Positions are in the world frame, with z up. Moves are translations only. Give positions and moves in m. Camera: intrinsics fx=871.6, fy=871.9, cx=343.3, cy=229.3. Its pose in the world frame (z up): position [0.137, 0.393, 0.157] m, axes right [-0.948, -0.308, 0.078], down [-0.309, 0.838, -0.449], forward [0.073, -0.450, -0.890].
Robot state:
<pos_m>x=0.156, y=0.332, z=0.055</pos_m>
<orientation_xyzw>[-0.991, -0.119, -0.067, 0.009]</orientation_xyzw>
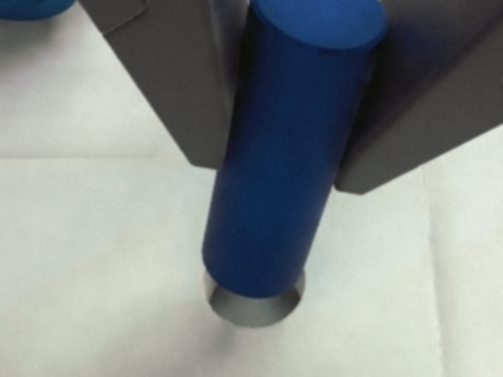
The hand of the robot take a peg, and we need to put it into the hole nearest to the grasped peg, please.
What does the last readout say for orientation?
[-0.991, -0.119, -0.067, 0.009]
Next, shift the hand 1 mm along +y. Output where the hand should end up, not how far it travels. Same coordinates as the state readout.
x=0.156, y=0.333, z=0.055
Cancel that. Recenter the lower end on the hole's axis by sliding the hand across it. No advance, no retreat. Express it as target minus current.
x=0.001, y=-0.002, z=0.000
